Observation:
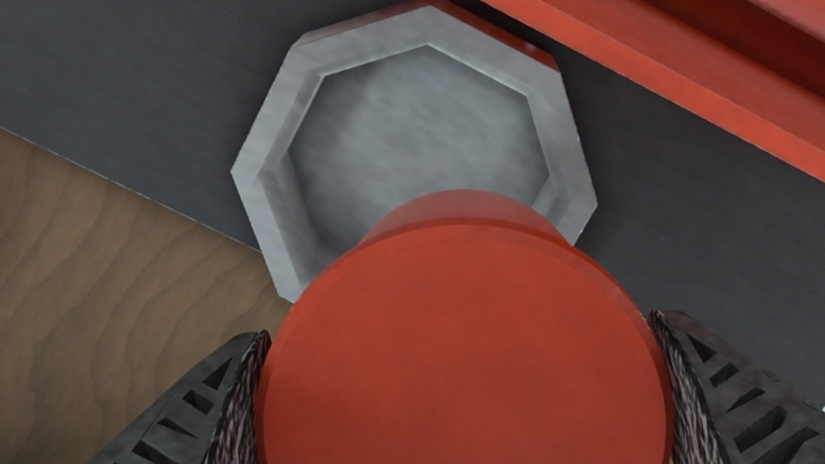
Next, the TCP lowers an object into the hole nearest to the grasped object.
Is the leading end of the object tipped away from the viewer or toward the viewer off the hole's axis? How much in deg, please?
6 degrees away
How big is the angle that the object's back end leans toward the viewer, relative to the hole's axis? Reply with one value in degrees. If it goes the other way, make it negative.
6
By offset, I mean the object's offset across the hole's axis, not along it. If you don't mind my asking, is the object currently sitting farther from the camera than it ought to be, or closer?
farther
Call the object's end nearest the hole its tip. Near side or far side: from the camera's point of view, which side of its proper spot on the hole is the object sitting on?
Far side
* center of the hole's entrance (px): (413, 187)
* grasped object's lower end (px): (463, 309)
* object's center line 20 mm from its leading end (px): (464, 372)
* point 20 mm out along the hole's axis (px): (406, 233)
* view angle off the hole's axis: 19 degrees
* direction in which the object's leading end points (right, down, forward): [0.00, -0.16, 0.99]
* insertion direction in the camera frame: [0.00, -0.26, 0.97]
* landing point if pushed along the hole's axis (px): (464, 226)
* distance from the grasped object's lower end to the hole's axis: 10.3 mm
